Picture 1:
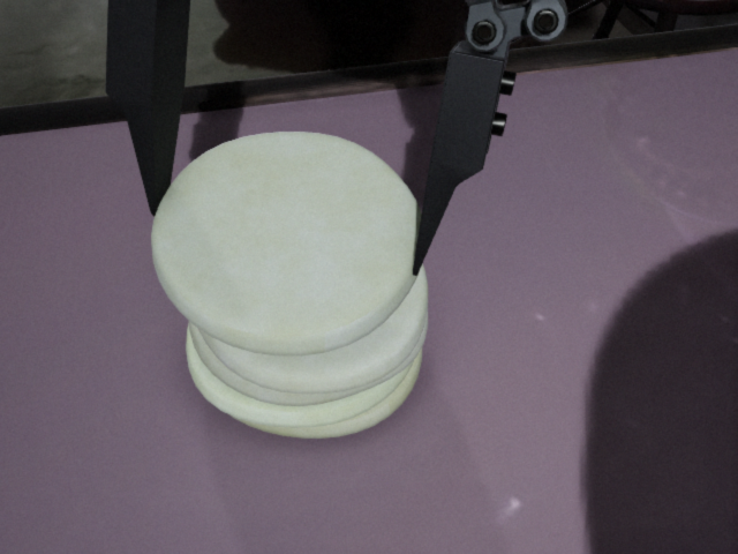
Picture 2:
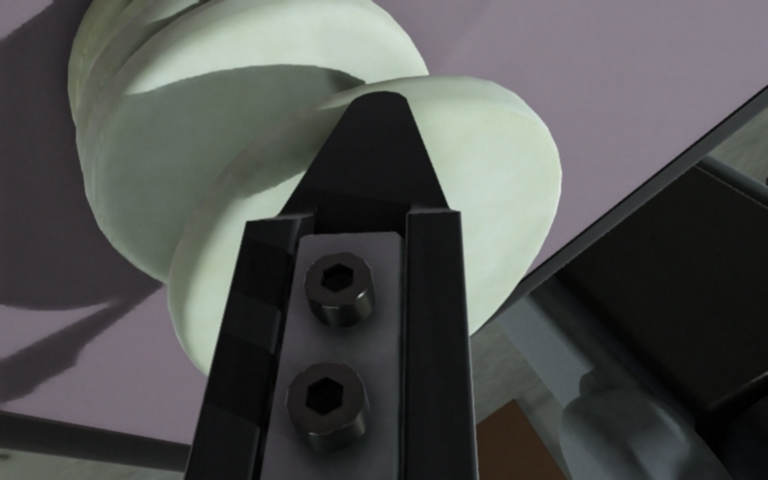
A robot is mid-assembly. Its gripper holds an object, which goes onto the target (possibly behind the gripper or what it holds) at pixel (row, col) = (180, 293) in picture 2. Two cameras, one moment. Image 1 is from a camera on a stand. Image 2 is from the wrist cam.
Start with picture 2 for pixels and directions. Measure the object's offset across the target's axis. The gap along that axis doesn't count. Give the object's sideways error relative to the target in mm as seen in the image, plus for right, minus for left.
+7.4 mm
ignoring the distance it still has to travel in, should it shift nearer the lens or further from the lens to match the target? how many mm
nearer the lens, 4.6 mm
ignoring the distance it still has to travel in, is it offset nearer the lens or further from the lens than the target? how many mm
further from the lens, 4.6 mm
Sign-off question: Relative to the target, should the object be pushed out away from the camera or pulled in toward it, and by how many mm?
In toward the camera, 4.6 mm
